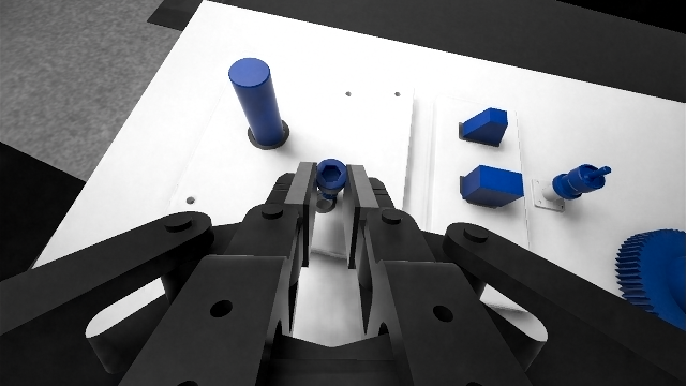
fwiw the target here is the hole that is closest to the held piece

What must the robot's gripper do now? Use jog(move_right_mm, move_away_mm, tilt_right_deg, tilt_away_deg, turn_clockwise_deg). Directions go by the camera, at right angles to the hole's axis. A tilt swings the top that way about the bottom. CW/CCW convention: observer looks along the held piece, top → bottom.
jog(-2.6, -4.1, 0, 7, 0)
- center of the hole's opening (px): [323, 200]
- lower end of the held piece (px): [329, 192]
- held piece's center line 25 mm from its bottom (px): [331, 176]
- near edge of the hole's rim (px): [323, 209]
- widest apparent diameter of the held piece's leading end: 17 px
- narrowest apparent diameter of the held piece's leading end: 16 px
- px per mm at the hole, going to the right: 2.0
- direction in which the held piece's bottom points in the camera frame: [-0.07, 0.25, 0.97]
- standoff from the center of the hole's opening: 2 mm
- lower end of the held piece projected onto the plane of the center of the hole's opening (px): [329, 193]
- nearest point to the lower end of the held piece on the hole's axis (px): [323, 199]
